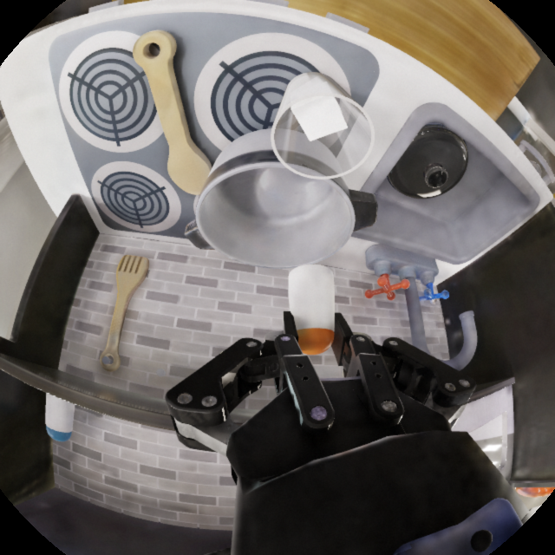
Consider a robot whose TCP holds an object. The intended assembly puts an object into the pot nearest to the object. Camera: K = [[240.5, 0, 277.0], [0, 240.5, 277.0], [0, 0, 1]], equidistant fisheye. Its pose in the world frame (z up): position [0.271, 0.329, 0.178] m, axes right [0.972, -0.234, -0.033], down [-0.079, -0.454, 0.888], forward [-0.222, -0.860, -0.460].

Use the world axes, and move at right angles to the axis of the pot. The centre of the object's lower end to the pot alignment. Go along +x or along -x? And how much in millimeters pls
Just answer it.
24.6 mm -x

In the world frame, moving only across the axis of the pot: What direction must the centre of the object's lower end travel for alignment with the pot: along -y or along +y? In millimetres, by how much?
19.8 mm +y

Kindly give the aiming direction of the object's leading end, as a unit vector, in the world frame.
[-0.01, -0.01, -1.00]

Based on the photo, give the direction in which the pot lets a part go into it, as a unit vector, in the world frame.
[0.00, 0.00, -1.00]

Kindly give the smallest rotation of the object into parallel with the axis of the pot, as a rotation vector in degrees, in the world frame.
[1, 0, 0]

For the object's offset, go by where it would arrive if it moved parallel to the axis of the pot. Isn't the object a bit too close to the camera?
No

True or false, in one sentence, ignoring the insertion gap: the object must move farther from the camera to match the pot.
False, it must not move farther from the camera.
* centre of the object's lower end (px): (310,274)
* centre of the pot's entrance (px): (274,229)
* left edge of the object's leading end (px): (288,274)
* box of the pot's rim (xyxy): [199, 168, 351, 267]
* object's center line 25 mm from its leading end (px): (312,305)
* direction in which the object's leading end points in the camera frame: [0.03, -0.88, 0.47]
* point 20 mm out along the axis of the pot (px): (273,251)
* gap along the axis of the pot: 31.7 mm
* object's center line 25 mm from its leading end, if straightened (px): (311,305)
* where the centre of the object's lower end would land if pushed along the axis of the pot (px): (309,241)
